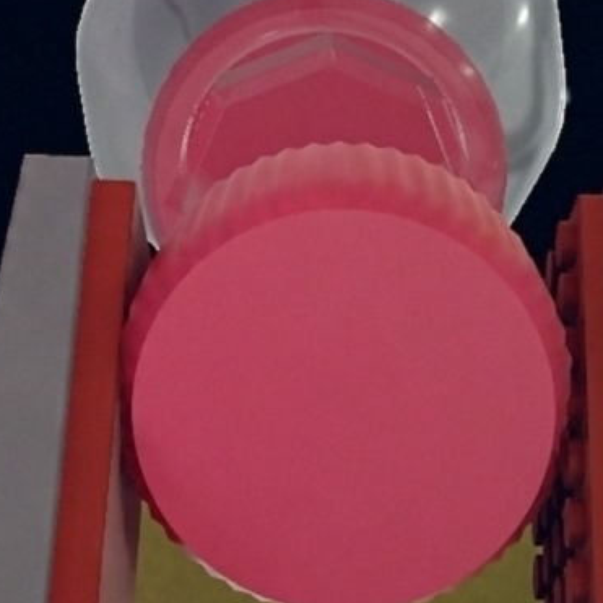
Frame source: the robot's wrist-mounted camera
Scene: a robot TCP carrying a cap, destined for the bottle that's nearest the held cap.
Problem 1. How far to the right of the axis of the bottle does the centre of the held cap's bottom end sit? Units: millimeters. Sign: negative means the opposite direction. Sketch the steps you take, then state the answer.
Leading end at (341, 345), bottle at (324, 208)
Gap along the axis ≈ 9.3 mm
Pushed straight on, it lands at (339, 312)
Its miss has a component of 15.4 px to the right
Scale that way ≈ 12.78 px/mm
Offset = 15.4 / 12.78 = 1.2 mm
Final answer: 1.2
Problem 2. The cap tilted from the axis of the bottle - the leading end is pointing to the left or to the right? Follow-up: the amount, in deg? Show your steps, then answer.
Leading end at (341, 345)
10 mm back along its center line: (341, 387)
If it were straight, that would be at (343, 387)
The difference has a component of 1.8 px to the left
At about 14.85 px/mm, that's 1.8 / 14.85 = 0.1 mm
Its rear end leans asin(0.1 / 10) = 1° that way, so its leading end points to the right
Final answer: right, 1 degree
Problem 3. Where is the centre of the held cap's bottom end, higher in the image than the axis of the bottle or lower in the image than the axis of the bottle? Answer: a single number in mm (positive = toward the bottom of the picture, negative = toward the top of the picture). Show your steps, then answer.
Leading end at (341, 345), bottle at (324, 208)
Gap along the axis ≈ 9.3 mm
Pushed straight on, it lands at (339, 312)
Its miss has a component of 103.3 px toward the bottom of the picture
Scale that way ≈ 12.42 px/mm
Offset = 103.3 / 12.42 = 8.3 mm
Final answer: 8.3
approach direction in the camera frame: [0.04, -0.20, 0.98]
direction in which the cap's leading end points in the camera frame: [0.06, -0.20, 0.98]
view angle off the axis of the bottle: 12 degrees
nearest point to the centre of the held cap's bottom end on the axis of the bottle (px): (325, 234)
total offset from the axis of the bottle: 8.4 mm
